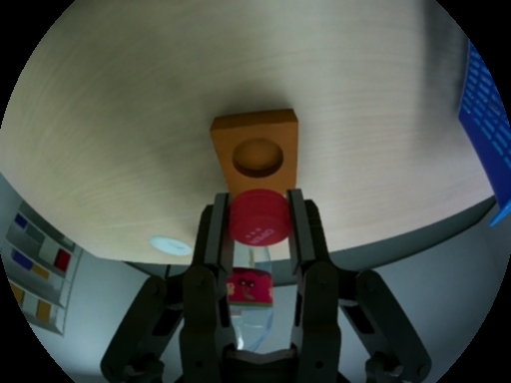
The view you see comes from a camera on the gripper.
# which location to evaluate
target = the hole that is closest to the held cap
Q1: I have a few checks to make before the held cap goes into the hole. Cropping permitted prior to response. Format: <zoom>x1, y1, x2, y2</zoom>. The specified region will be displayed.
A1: <zoom>170, 90, 350, 270</zoom>
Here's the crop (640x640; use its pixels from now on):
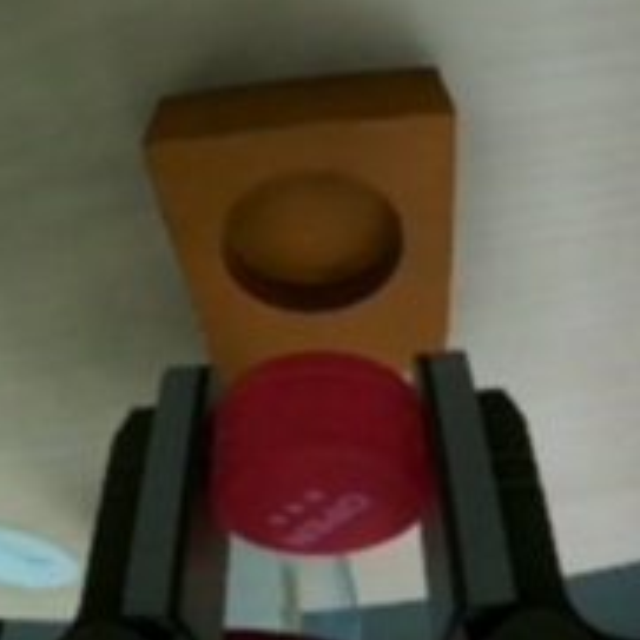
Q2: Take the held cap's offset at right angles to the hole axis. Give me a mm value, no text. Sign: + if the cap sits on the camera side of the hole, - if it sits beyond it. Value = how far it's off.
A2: 3
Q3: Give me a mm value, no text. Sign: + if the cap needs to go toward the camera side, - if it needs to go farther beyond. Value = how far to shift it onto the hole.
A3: -3
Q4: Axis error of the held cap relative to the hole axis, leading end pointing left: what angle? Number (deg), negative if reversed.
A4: 0
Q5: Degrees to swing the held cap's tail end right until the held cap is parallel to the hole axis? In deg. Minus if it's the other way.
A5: 0
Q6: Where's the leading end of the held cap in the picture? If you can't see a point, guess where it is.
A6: [318, 419]
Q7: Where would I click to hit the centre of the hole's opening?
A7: [311, 247]
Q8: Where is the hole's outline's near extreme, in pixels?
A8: [309, 169]
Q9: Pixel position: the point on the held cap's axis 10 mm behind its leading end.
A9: [319, 480]
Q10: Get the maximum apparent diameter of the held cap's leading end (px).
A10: 206
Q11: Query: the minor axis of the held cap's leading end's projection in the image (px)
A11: 123
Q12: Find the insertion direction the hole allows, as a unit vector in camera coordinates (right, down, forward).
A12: [-0.01, -0.75, 0.66]
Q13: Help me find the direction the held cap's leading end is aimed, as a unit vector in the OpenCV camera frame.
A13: [0.00, -0.74, 0.67]
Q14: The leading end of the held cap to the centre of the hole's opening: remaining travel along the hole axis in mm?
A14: 42 mm
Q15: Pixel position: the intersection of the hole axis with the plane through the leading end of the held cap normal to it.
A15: [315, 430]
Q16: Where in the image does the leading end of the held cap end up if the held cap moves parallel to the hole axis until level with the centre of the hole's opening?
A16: [313, 236]
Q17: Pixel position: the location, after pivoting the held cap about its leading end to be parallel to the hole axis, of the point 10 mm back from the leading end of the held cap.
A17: [319, 481]
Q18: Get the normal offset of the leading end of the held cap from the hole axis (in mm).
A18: 3
